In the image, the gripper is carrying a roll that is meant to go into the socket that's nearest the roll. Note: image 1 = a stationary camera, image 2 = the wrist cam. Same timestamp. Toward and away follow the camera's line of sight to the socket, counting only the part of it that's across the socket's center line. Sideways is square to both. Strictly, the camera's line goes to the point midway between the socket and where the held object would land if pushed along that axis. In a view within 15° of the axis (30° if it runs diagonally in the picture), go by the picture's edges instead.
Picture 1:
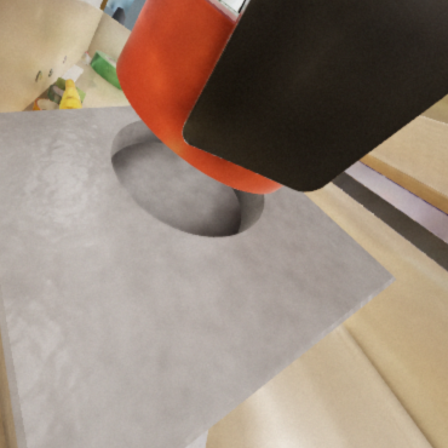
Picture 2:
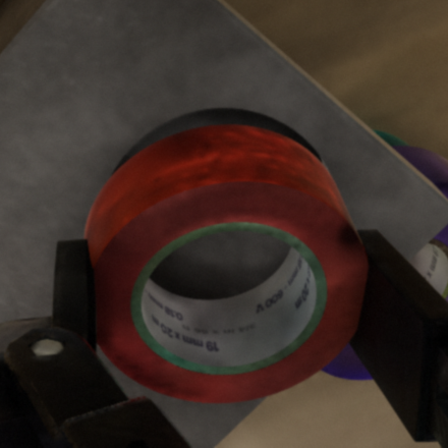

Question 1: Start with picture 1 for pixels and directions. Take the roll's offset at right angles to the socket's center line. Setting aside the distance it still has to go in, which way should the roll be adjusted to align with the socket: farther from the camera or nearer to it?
Farther

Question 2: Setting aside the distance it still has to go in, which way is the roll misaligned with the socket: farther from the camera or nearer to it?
Nearer

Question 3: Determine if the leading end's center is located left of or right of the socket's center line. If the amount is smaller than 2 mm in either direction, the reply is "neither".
left

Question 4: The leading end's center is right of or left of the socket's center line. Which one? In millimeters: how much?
left, 4.1 mm

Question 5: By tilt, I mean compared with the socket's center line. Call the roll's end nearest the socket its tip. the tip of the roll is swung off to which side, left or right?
left

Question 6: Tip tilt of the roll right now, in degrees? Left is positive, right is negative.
+12°
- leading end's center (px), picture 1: (201, 115)
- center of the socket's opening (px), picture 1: (187, 166)
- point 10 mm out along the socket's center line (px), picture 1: (202, 142)
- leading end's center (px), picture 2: (213, 236)
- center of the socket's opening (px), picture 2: (219, 221)
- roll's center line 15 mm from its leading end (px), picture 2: (227, 285)
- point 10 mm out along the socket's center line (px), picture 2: (222, 240)
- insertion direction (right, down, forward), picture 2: [0.06, -0.20, 0.98]
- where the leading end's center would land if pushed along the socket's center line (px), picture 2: (208, 203)
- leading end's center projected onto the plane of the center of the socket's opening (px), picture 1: (173, 164)
